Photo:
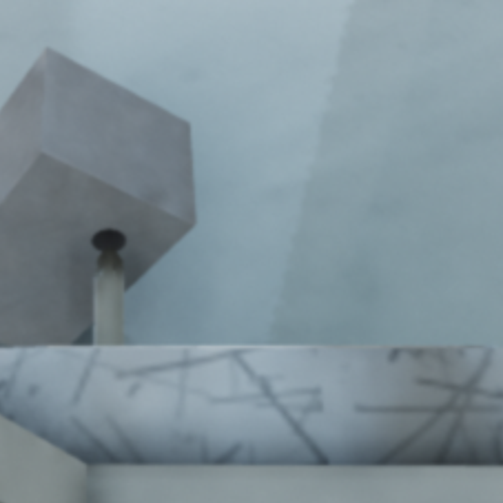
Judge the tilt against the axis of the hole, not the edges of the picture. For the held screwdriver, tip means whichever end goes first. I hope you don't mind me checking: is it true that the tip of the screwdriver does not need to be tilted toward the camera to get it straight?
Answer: Yes

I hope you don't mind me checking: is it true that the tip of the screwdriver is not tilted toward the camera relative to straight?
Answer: No
